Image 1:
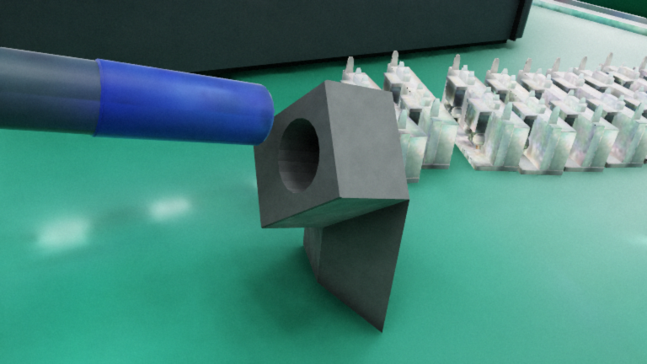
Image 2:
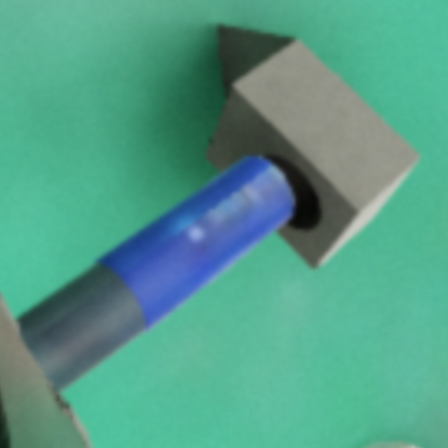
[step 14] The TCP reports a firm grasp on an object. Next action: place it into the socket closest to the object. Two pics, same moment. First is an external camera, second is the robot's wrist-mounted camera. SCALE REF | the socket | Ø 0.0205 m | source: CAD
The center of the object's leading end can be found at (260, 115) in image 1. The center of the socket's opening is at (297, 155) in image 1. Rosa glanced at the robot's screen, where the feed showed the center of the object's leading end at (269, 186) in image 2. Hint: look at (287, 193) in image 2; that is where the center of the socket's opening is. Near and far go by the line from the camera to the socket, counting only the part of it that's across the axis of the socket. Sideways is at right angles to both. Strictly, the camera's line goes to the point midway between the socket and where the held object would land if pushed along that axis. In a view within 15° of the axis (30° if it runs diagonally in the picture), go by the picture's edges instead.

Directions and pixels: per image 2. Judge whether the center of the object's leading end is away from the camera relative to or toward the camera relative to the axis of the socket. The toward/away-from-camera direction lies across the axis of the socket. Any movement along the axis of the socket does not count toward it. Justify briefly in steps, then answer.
Image 2: leading end at (269, 186), socket at (287, 193)
Image 1: leading end at (260, 115), socket at (297, 155)
Let g be the gap along the axis, d the offset away from image 2's camera, and s the offset downward in image 2
s ≈ -3.8 mm
In image 2 it looks 2.1 mm out along the axis: 0.84 g + 0.54 d + 0.01 s = 2.1
In image 1 it looks -10.0 mm across the axis (down is positive): 0.99 d - 0.14 s = -10.0
Solving: g = 9.4 mm, d = -10.6 mm
Final answer: Toward
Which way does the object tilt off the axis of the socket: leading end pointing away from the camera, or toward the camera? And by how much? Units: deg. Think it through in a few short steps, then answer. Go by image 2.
If it were straight, the object would be seen about 58° from end-on
It's seen about 59° from end-on
Its rear end leans 59 - 58 = 1° away from the camera, so its leading end points toward the camera
Final answer: Toward, 1 deg
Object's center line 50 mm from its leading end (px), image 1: (55, 94)
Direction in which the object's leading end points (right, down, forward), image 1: [0.82, 0.02, 0.58]
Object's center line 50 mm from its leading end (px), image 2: (89, 318)
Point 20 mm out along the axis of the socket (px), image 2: (227, 240)
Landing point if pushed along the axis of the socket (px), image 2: (297, 163)
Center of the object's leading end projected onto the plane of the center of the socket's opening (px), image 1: (290, 119)
